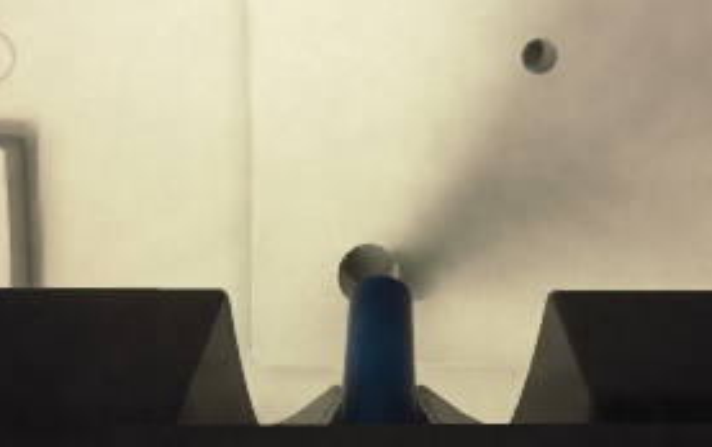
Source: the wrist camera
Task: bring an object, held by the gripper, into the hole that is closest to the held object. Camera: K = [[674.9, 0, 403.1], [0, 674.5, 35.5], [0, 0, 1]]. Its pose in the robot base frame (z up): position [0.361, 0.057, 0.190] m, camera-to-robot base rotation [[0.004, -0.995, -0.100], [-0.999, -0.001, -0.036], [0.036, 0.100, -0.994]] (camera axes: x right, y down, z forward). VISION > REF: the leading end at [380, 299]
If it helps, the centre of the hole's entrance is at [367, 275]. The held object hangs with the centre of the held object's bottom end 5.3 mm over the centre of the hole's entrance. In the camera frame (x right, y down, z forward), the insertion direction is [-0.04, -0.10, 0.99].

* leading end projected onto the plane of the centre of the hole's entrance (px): [380, 289]
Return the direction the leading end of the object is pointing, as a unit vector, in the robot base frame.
[0.23, -0.01, -0.97]
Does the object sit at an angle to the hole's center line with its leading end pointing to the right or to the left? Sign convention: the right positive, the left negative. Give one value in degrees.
+1
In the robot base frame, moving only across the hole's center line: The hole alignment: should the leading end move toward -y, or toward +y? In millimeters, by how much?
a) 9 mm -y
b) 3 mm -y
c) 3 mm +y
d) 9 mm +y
c
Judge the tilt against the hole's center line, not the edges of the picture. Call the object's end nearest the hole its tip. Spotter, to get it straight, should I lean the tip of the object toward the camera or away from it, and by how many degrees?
Away from the camera, 14°
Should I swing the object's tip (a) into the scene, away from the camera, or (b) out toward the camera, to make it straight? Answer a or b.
a
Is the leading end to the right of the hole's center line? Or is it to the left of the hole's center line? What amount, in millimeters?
right, 4 mm
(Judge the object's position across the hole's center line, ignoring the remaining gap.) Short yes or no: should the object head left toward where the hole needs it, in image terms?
Yes
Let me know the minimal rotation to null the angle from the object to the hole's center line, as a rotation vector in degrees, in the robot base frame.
[1, 14, 0]
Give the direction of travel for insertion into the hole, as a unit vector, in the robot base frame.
[0.00, 0.00, -1.00]
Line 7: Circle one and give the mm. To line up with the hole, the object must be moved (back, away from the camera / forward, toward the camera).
Forward, toward the camera, 4 mm
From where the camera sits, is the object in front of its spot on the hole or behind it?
behind
